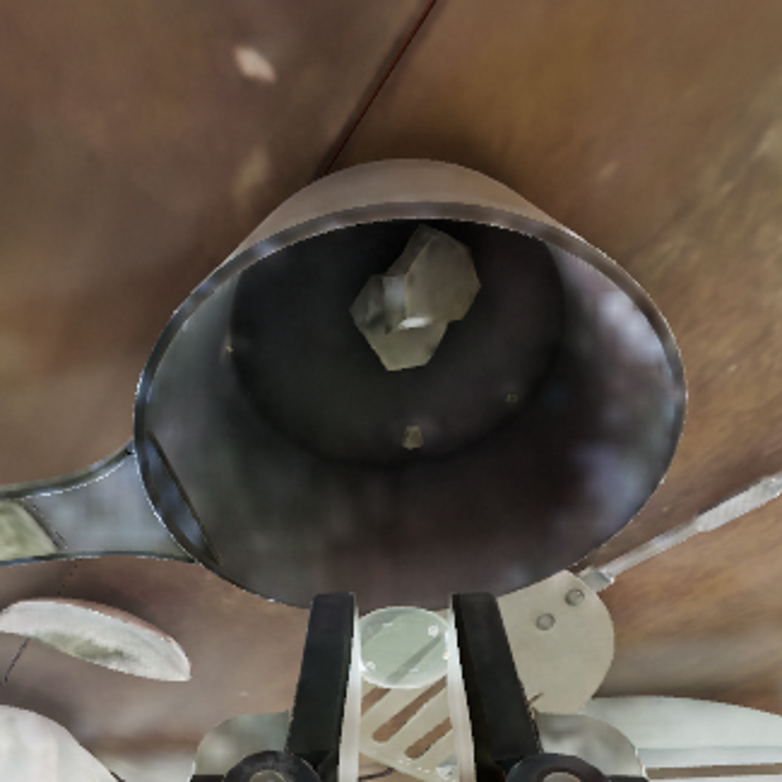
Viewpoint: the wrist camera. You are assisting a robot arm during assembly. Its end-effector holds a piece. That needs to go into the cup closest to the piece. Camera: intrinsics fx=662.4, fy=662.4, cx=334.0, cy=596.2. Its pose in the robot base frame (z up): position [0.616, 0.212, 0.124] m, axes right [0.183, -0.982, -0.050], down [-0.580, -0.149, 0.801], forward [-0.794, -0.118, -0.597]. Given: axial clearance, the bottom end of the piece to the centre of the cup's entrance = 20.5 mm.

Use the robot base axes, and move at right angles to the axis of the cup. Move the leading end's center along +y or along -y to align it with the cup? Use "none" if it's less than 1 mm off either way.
+y
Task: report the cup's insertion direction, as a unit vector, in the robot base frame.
[0.00, 0.00, -1.00]
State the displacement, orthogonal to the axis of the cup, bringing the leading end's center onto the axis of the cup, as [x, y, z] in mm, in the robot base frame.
[15.4, 4.1, 0.0]
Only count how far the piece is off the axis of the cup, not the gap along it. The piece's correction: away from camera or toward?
Toward the camera.
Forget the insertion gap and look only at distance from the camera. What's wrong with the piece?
Too far from the camera.
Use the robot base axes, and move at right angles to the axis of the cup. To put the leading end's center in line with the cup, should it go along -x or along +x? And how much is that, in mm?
15 mm +x
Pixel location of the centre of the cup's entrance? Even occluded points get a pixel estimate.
[399, 477]
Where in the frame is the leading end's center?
[400, 630]
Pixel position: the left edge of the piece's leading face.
[348, 631]
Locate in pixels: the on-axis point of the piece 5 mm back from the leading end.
[401, 656]
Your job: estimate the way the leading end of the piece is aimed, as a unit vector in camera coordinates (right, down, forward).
[0.04, -0.81, 0.58]
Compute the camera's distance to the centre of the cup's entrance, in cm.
11.4 cm
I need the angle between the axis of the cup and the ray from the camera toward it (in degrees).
43
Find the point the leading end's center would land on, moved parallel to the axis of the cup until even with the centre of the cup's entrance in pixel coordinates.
[399, 540]
